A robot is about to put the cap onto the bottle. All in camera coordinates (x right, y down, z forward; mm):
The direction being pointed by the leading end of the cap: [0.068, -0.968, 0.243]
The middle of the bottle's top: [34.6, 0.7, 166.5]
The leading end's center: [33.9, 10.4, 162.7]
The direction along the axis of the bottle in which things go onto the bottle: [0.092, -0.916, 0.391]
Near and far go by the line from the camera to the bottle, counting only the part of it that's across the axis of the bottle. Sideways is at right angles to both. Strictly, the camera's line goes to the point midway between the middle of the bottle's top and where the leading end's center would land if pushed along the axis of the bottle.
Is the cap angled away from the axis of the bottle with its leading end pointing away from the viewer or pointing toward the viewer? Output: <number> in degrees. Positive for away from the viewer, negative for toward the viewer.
-9.1
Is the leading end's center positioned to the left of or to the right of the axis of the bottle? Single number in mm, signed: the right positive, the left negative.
+0.2
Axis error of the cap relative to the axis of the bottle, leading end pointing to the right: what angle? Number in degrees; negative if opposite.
+0.4
